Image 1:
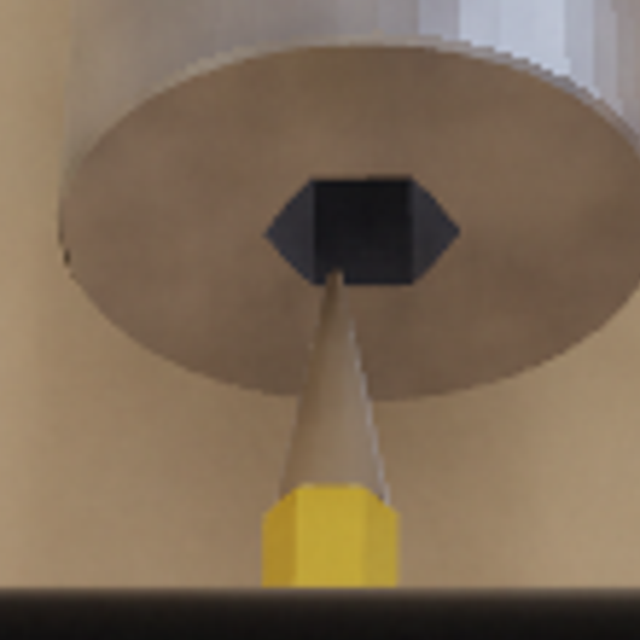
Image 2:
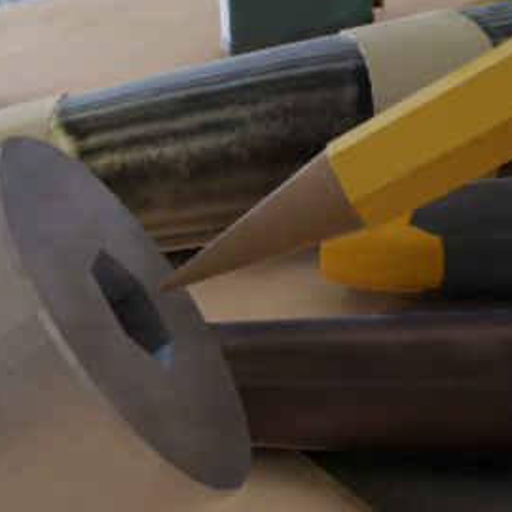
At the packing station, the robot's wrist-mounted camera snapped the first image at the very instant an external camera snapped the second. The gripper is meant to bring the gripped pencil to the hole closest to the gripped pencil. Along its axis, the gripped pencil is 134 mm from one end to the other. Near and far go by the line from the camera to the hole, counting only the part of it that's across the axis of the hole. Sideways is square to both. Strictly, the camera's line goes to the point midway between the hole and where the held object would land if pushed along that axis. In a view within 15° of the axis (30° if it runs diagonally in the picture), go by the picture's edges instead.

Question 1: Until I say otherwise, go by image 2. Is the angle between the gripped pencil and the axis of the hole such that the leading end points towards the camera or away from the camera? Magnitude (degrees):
0.5 degrees towards

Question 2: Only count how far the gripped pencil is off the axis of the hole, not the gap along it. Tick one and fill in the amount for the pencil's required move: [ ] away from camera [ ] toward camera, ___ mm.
Away from camera, 1.7 mm

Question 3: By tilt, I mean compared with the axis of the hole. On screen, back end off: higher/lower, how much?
Lower, 5.0°

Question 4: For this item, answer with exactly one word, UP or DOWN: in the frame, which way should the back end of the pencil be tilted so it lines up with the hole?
UP

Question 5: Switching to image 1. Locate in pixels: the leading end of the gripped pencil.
(334, 274)

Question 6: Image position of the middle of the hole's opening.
(362, 232)

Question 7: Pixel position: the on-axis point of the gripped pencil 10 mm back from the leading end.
(332, 420)

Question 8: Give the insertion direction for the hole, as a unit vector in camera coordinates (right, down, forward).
[-0.02, -0.71, 0.70]

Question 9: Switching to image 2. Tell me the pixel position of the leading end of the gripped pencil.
(161, 289)

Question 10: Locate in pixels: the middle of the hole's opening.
(133, 307)

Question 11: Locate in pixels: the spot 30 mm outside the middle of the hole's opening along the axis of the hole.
(480, 78)

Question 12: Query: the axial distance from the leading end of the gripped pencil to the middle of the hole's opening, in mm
3.4

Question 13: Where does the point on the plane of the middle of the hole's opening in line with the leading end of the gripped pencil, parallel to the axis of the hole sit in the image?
(128, 310)

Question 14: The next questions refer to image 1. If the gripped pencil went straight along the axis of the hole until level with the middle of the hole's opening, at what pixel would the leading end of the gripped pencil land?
(334, 229)
